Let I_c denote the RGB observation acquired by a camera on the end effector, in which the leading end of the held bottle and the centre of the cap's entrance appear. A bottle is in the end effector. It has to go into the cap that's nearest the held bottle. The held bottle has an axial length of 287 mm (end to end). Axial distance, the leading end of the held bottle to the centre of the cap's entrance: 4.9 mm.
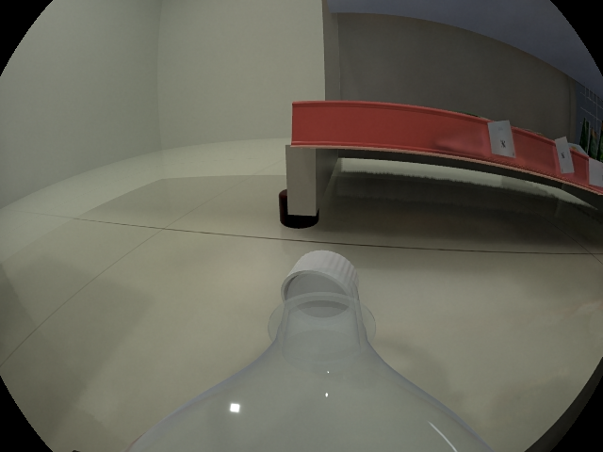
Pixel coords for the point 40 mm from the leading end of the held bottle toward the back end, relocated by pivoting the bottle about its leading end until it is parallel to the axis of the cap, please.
[275, 395]

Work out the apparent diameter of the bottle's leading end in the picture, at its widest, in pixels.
70 px

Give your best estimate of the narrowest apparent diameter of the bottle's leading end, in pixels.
53 px

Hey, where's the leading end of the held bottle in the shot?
[322, 296]

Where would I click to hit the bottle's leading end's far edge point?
[312, 319]

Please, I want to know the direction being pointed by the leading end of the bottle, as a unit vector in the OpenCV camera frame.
[0.09, -0.40, 0.91]

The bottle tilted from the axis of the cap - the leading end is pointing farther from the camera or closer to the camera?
Farther

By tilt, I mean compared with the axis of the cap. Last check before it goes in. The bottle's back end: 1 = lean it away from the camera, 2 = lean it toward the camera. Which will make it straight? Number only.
1

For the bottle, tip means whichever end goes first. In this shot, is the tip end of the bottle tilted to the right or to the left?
It's tilted to the left.

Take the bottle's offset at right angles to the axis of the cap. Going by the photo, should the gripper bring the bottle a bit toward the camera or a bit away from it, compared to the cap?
A bit away from the camera, 9 mm.

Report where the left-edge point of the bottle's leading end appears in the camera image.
[288, 287]

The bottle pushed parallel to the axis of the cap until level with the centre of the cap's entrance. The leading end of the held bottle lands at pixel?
[326, 288]

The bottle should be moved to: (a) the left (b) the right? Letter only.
a

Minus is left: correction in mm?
-2 mm

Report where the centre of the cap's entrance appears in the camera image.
[315, 301]

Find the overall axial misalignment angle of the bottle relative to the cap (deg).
15°
